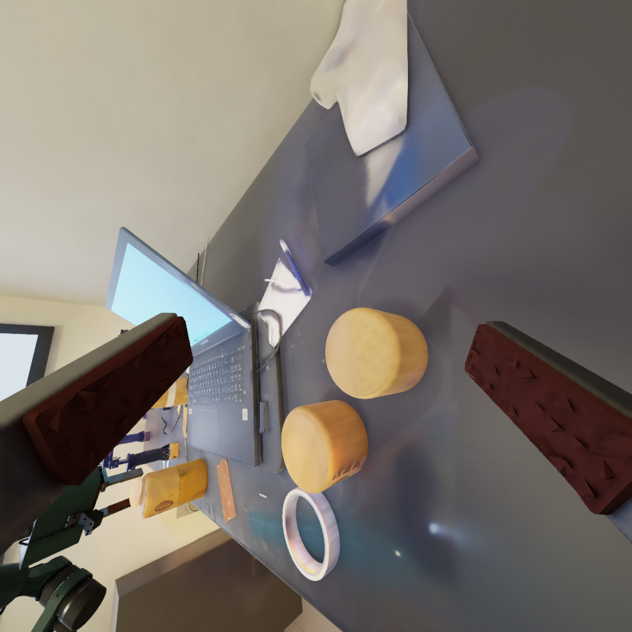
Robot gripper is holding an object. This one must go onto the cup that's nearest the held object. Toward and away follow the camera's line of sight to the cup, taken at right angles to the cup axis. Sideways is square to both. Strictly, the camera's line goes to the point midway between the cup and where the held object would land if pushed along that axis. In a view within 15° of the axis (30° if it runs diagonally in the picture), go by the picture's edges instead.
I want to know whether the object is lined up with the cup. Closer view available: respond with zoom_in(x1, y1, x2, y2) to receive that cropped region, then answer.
zoom_in(70, 430, 180, 540)
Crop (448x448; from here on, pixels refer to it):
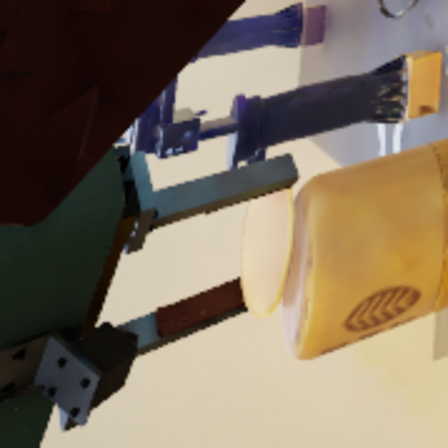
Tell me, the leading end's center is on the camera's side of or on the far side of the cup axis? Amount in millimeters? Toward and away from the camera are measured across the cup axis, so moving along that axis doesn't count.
Unclear from this view: somewhere between 4.0 mm to the camera's side and 26.0 mm to the far side. A closer look or another angle would help.
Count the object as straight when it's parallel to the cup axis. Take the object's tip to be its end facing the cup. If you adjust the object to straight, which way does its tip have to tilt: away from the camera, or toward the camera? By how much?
Toward the camera, 10 degrees
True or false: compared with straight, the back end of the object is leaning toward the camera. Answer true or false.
true
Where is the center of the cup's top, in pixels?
[292, 270]
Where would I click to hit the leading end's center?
[270, 237]
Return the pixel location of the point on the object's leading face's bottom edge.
[266, 316]
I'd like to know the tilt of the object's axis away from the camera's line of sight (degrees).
73°
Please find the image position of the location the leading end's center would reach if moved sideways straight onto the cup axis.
[272, 277]
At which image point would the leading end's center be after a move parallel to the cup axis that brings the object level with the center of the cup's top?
[289, 232]
